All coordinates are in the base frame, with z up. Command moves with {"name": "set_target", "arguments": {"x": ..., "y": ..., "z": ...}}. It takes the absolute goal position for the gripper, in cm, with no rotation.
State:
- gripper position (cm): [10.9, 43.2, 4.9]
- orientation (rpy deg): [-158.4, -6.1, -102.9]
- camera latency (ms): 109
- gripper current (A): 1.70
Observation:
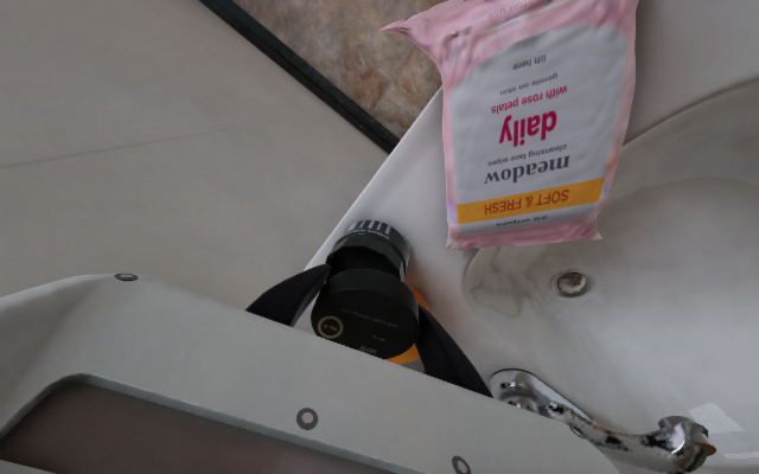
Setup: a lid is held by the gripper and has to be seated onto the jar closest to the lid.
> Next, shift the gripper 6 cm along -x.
{"name": "set_target", "arguments": {"x": 4.9, "y": 43.2, "z": 4.9}}
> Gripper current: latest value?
1.70 A
